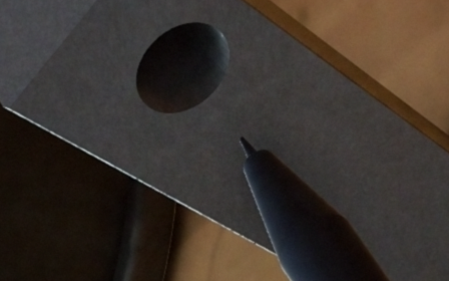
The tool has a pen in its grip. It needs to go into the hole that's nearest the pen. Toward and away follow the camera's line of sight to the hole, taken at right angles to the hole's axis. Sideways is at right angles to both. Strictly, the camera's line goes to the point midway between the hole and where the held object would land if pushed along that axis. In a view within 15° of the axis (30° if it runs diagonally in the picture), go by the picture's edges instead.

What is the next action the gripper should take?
Swing the pen's tail end 5.2° right, pivoting on its leading end. Shift the pen 5.3 mm towards the camera. Then slide it straight in.

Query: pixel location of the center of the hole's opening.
(183,68)

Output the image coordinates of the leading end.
(241,137)

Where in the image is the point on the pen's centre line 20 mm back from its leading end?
(316,246)

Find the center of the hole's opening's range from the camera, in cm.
16.1 cm

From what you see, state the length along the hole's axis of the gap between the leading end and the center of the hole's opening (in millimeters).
10.5 mm

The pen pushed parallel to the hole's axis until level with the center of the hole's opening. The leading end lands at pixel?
(201,94)
